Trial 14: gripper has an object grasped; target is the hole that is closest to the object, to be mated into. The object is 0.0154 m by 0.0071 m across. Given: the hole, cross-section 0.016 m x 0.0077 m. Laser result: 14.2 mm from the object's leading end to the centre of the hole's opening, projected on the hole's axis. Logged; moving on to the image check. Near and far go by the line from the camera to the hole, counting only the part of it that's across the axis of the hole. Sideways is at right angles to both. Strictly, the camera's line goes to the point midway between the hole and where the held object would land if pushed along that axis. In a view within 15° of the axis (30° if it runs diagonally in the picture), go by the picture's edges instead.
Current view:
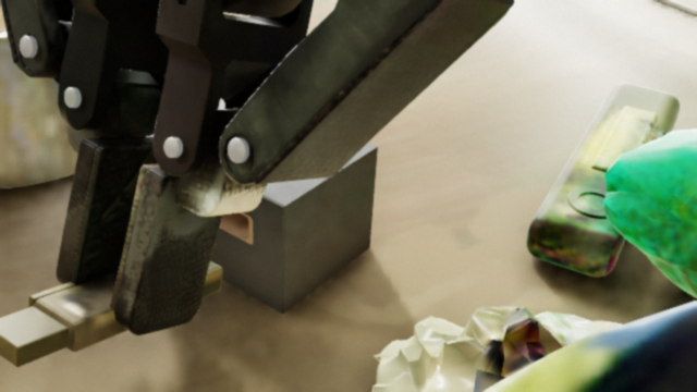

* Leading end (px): [201, 267]
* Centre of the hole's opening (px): [226, 217]
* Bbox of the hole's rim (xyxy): [203, 193, 249, 241]
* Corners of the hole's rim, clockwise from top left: [203, 193], [248, 217], [249, 241], [204, 217]
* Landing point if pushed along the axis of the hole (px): [240, 241]
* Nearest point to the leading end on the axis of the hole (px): [185, 242]

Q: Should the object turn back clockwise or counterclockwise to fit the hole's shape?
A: clockwise

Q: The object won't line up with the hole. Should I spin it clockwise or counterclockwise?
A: Spin it 3° clockwise.

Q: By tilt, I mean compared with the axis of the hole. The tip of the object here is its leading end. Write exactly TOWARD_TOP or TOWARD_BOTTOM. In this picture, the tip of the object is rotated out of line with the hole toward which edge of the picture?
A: TOWARD_BOTTOM

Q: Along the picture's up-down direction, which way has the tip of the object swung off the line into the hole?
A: Downward

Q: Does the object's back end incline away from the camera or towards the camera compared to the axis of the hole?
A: Towards

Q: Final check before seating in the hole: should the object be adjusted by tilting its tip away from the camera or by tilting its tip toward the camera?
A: It should be adjusted by tilting its tip 9° toward the camera.
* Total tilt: 13°
